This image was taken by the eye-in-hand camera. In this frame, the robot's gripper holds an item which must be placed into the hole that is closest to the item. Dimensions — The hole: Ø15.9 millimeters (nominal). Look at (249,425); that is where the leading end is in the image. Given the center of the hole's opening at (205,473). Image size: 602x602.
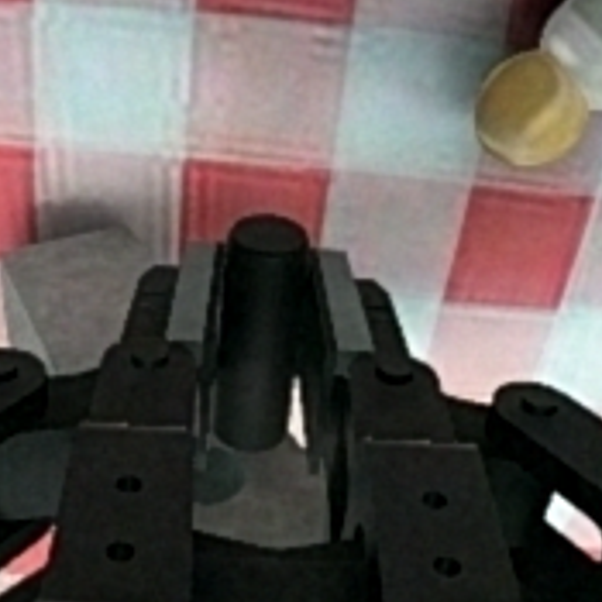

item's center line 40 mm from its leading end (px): (268,246)
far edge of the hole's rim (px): (208,445)
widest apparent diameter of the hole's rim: 81 px
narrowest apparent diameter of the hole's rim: 59 px
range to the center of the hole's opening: 16.7 cm
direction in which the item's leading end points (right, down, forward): [-0.05, 0.86, 0.50]
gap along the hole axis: 11.2 mm
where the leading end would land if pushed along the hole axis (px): (246,465)
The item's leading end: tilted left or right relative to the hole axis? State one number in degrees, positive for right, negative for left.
0
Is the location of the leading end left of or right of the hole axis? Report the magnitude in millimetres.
right, 7.9 mm
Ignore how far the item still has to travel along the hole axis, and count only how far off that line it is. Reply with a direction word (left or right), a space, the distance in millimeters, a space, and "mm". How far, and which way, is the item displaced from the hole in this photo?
right 7.9 mm
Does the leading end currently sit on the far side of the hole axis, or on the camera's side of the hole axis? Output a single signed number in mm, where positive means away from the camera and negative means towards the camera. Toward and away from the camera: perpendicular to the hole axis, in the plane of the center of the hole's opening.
+3.2
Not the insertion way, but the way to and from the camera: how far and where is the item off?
3.2 mm too far from the camera
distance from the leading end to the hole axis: 8.5 mm
